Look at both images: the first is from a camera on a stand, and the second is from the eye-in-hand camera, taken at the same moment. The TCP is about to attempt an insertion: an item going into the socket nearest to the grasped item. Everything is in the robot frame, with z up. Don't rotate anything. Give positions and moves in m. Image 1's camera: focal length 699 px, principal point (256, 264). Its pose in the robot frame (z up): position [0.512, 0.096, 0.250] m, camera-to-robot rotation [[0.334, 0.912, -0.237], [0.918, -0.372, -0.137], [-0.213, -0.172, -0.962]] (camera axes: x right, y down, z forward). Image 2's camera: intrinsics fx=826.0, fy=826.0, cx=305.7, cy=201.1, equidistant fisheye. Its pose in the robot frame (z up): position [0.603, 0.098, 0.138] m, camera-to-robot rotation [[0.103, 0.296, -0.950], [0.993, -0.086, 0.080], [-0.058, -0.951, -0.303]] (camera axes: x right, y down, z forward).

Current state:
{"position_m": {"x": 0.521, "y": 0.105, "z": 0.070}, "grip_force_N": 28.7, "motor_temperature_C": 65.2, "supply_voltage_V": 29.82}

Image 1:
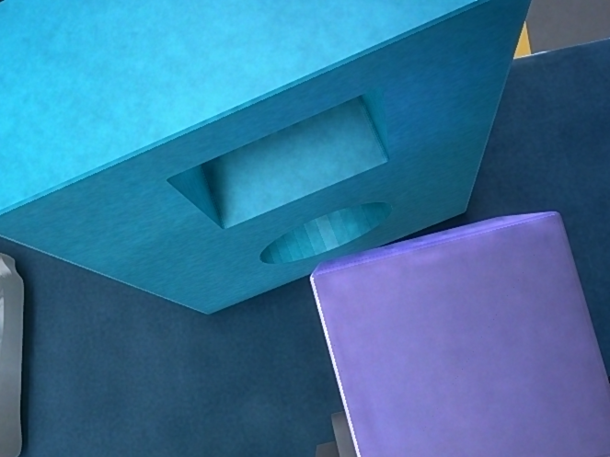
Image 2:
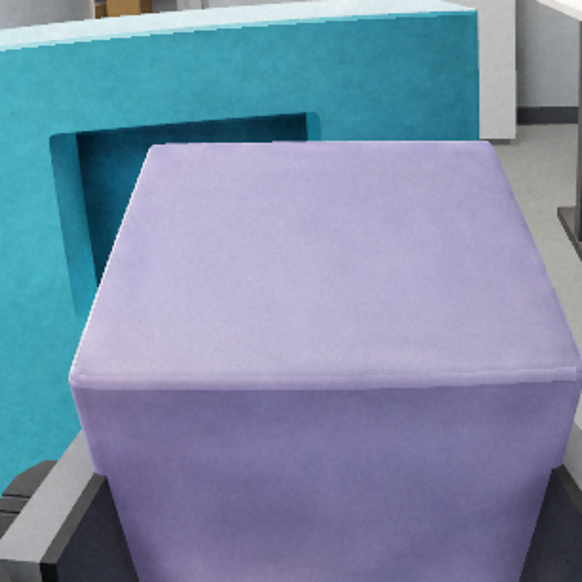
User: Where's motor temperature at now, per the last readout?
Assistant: 65.2 C

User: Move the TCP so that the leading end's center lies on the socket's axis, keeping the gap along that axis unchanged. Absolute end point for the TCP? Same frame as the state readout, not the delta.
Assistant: {"x": 0.521, "y": 0.083, "z": 0.066}

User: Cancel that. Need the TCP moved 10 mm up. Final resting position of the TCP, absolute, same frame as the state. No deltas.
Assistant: {"x": 0.521, "y": 0.105, "z": 0.080}
